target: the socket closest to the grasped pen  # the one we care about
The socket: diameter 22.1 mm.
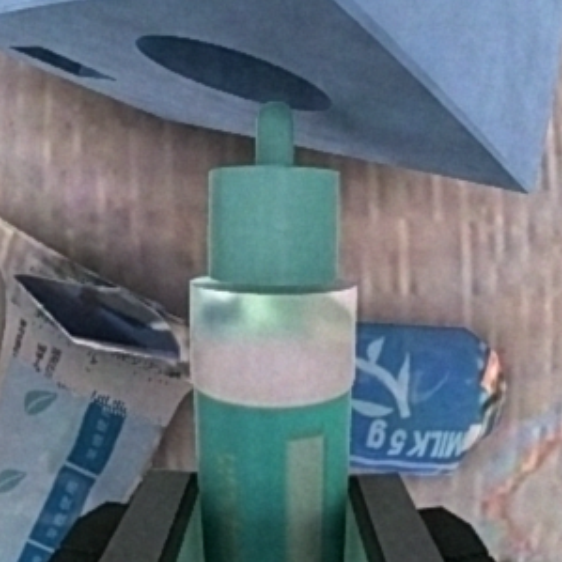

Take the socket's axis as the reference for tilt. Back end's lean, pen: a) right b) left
a
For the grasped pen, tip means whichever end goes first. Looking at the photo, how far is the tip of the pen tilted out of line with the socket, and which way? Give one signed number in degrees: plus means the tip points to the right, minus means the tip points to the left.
-16°
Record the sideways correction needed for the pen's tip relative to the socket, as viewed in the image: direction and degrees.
Right, 16°
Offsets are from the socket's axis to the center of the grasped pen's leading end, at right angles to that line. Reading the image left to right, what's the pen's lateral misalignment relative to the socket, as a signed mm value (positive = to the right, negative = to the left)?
+5.2 mm
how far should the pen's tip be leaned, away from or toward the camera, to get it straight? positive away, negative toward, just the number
-3°
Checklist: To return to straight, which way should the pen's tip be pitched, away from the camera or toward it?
The tip should be pitched 3° toward the camera.
